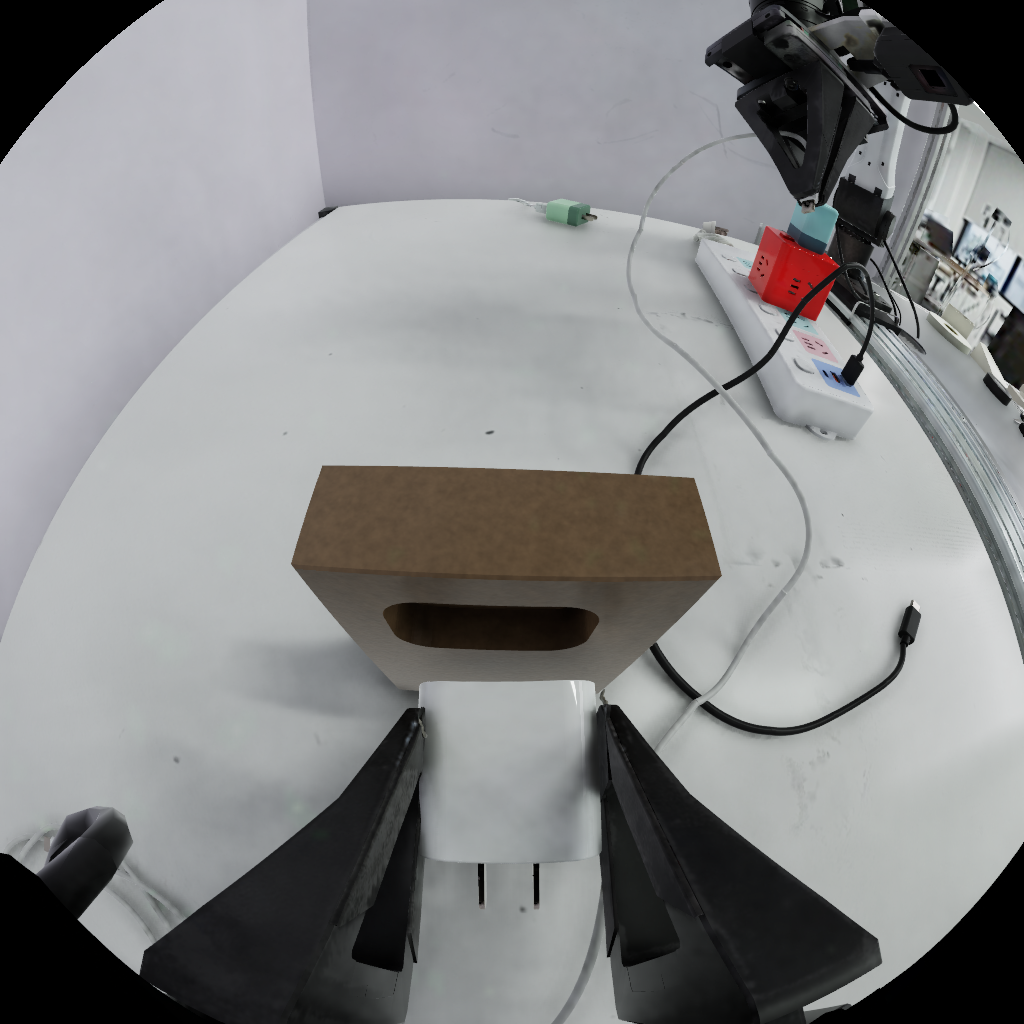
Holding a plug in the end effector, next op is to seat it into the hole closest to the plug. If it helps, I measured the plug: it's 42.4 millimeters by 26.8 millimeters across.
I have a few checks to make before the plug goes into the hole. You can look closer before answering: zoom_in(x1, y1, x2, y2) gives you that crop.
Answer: zoom_in(280, 500, 730, 950)
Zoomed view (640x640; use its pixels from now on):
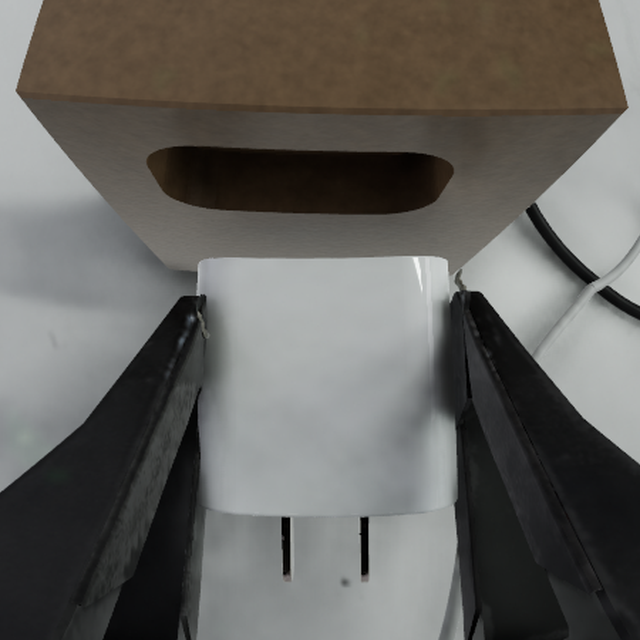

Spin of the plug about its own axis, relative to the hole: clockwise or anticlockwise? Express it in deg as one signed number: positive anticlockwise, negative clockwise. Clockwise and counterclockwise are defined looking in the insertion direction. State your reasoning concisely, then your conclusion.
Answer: Across its leading end, its midline runs from (205, 267) to (442, 265)
Matched to the hole, that would run from (204, 266) to (440, 266)
So it's rolled about 4° anticlockwise
So: 4

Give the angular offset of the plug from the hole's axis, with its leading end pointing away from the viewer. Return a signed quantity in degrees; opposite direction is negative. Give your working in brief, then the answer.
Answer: Leading end at (323, 269)
50 mm back along its center line: (325, 540)
If it were straight, that would be at (321, 544)
The difference has a component of 3.7 px away from the viewer
At about 1.32 px/mm, that's 3.7 / 1.32 = 2.8 mm
Its tail end leans asin(2.8 / 50) = 3° that way, so its leading end points toward the viewer
So: -3

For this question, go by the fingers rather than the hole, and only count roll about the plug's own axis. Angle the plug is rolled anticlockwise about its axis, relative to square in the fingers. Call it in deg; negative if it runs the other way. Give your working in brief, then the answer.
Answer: Across its leading end, its midline runs from (205, 267) to (442, 265)
Square in the fingers, that would run from (204, 267) to (441, 266)
So it's rolled about 2° anticlockwise
So: 2

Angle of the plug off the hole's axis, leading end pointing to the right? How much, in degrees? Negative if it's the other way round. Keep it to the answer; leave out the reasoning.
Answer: -1

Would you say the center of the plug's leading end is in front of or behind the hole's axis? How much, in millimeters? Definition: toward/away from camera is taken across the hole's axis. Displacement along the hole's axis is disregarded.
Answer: 23.9 mm behind

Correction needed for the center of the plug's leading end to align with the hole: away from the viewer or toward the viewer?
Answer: toward

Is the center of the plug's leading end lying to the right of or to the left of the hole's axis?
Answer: right

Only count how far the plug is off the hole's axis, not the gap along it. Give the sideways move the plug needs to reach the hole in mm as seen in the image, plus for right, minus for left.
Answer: -4.0 mm
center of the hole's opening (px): (299, 186)
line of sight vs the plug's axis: 82°
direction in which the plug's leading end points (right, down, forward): [-0.01, -0.85, 0.53]
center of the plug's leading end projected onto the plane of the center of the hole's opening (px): (323, 229)
